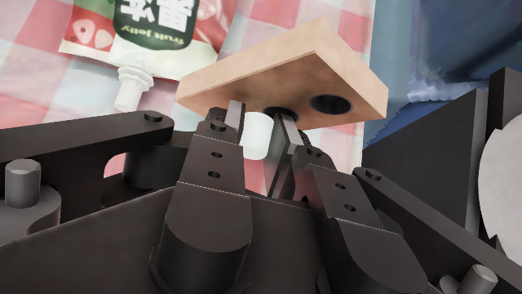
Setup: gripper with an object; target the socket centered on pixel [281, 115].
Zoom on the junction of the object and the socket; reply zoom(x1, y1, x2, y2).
zoom(210, 80, 340, 210)
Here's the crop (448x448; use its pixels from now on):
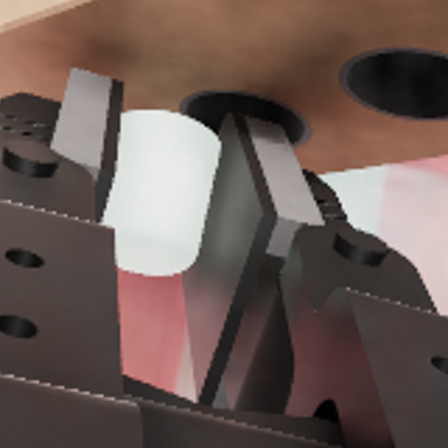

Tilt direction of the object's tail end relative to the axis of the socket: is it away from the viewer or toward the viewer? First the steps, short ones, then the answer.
Leading end at (164, 140)
10 mm back along its center line: (149, 210)
If it were straight, that would be at (148, 213)
The difference has a component of 2.9 px toward the viewer
At about 2.67 px/mm, that's 2.9 / 2.67 = 1.1 mm
Its tail end leans asin(1.1 / 10) = 6° that way, so its leading end points away from the viewer
Final answer: toward

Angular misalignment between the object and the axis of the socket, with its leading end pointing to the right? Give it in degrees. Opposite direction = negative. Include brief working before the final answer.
Leading end at (164, 140)
10 mm back along its center line: (149, 210)
If it were straight, that would be at (148, 213)
The difference has a component of 1.2 px to the right
At about 8.08 px/mm, that's 1.2 / 8.08 = 0.1 mm
Its tail end leans asin(0.1 / 10) = 1° that way, so its leading end points to the left
Final answer: -1

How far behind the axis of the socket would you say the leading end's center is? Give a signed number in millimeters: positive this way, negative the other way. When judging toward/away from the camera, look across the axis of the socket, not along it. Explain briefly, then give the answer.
Leading end at (164, 140), socket at (245, 121)
Gap along the axis ≈ 6.5 mm
Pushed straight in, it lands at (175, 94)
Its miss has a component of 11.7 px toward the viewer
Scale that way ≈ 3.25 px/mm
Offset = 11.7 / 3.25 = 3.6 mm
Final answer: -3.6
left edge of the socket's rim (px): (185, 108)
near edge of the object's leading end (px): (169, 110)
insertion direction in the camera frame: [0.20, -0.93, 0.32]
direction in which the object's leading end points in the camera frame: [0.18, -0.89, 0.42]
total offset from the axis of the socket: 10.3 mm
